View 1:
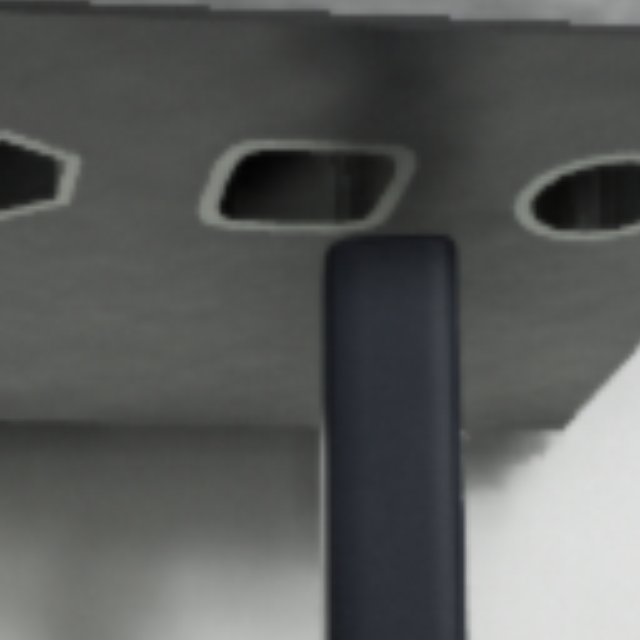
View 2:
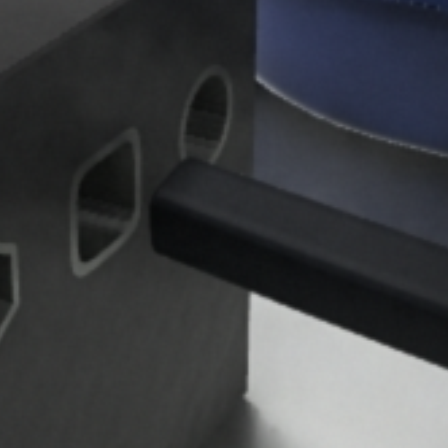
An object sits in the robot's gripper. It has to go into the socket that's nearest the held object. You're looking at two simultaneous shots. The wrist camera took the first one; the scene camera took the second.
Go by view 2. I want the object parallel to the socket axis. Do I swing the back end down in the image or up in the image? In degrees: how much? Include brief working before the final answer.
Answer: Leading end at (167, 203)
30 mm back along its center line: (429, 292)
If it were straight, that would be at (430, 272)
The difference has a component of 19.5 px down in the image
At about 9.99 px/mm, that's 19.5 / 9.99 = 2.0 mm
Its back end leans asin(2.0 / 30) = 4° that way, so its leading end points up in the image
Final answer: 4° up
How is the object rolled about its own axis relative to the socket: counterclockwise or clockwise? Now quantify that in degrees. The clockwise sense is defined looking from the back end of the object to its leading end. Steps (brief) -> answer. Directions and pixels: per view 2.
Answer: Across its leading end, its midline runs from (167, 172) to (167, 233)
Matched to the socket, that would run from (170, 169) to (164, 237)
So it's rolled about 9° counterclockwise
Final answer: 9° counterclockwise
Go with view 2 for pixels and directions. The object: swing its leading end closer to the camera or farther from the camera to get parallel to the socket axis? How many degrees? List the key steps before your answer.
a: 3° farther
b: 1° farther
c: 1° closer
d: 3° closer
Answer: Leading end at (167, 203)
30 mm back along its center line: (429, 292)
If it were straight, that would be at (430, 272)
The difference has a component of 4.4 px farther from the camera
At about 2.78 px/mm, that's 4.4 / 2.78 = 1.6 mm
Its back end leans asin(1.6 / 30) = 3° that way, so its leading end points closer to the camera
Final answer: a
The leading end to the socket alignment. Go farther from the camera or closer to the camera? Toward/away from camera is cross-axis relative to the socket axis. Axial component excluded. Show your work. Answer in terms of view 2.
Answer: View 2: leading end at (167, 203), socket at (106, 202)
View 1: leading end at (386, 253), socket at (305, 188)
Let g be the gap along the axis, d the offset away from view 2's camera, and s the offset downward in view 2
s ≈ -1.5 mm
In view 2 it looks 6.3 mm out along the axis: 0.89 g + 0.45 d = 6.3
In view 1 it looks 5.8 mm across the axis (right is positive): 0.69 d - 0.72 s = 5.8
Solving: g = 3.6 mm, d = 6.8 mm
Final answer: Closer
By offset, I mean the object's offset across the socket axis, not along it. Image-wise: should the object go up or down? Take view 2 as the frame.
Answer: Down
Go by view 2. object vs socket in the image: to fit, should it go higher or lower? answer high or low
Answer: low
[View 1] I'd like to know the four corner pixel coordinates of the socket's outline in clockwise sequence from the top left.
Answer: (240, 148), (406, 153), (366, 225), (210, 221)
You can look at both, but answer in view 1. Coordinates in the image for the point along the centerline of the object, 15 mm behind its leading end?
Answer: (391, 456)
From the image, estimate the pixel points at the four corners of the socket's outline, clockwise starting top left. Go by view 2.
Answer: (75, 179), (134, 134), (135, 223), (78, 272)
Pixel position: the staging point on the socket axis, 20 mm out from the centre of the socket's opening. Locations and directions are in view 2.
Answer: (279, 248)
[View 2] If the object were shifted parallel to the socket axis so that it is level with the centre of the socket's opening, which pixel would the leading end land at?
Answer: (137, 195)
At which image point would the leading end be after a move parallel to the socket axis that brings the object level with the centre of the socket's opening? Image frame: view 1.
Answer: (385, 206)
